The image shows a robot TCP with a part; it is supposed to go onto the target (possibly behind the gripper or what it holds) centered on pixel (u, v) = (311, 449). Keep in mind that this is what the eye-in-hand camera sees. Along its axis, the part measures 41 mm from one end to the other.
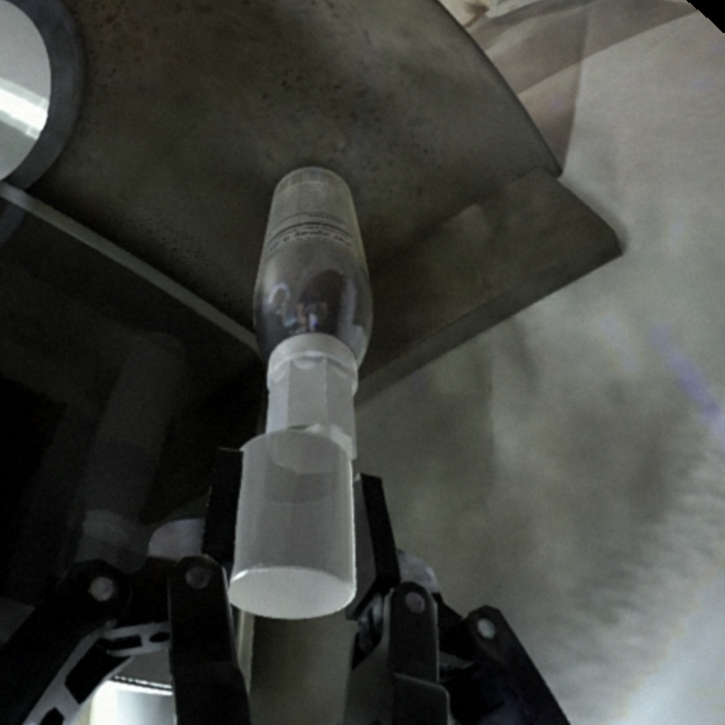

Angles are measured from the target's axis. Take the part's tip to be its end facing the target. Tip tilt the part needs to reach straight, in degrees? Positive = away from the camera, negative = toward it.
-7°
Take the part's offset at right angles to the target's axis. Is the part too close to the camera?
Yes.
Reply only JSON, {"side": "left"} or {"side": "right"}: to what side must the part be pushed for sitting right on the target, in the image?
{"side": "right"}
